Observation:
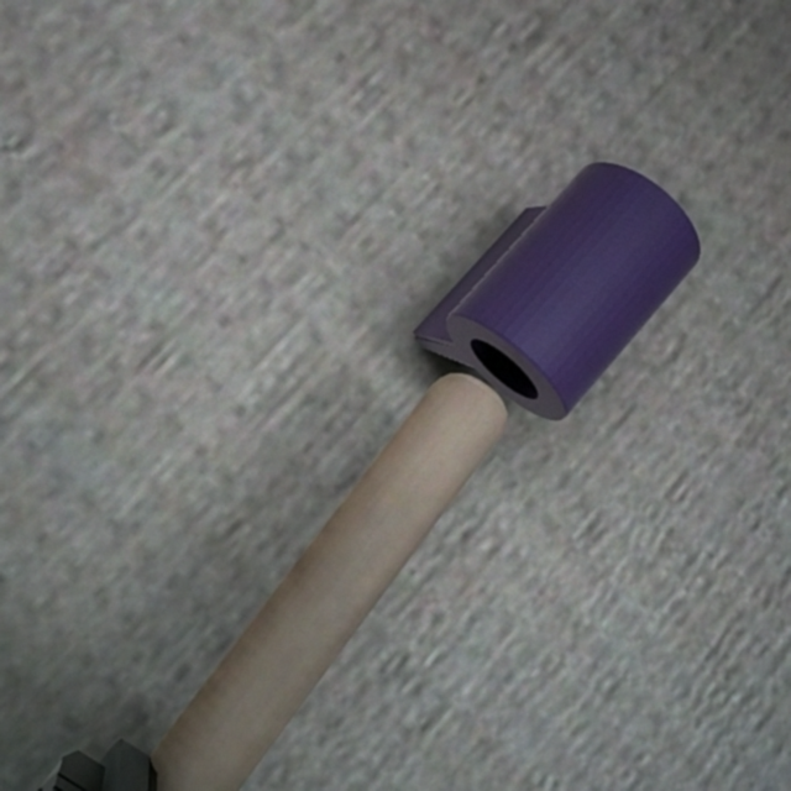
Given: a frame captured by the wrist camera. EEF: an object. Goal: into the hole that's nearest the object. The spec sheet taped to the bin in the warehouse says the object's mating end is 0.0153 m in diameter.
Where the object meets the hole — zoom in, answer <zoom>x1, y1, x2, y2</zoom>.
<zoom>180, 200, 630, 650</zoom>
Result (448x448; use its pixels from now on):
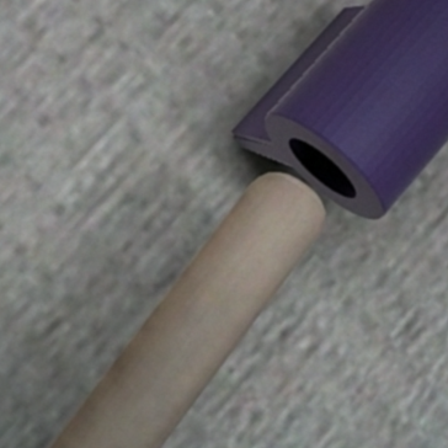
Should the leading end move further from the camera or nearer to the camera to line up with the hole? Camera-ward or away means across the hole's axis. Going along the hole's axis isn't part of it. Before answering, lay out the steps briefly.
Leading end at [301, 187], hole at [321, 168]
Gap along the axis ≈ 7.7 mm
Pushed straight in, it lands at [328, 156]
Its miss has a component of 13.9 px nearer to the camera
Scale that way ≈ 1.54 px/mm
Offset = 13.9 / 1.54 = 9.0 mm
=> Further
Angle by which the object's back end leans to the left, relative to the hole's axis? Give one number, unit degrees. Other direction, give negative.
-5
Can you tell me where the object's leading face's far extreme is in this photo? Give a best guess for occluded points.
[295, 193]
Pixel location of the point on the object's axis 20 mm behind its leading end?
[234, 278]
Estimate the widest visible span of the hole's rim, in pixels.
87
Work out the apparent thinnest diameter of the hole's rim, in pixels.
24
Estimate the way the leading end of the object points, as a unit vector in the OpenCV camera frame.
[0.59, -0.79, 0.17]
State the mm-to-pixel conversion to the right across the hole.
5.3
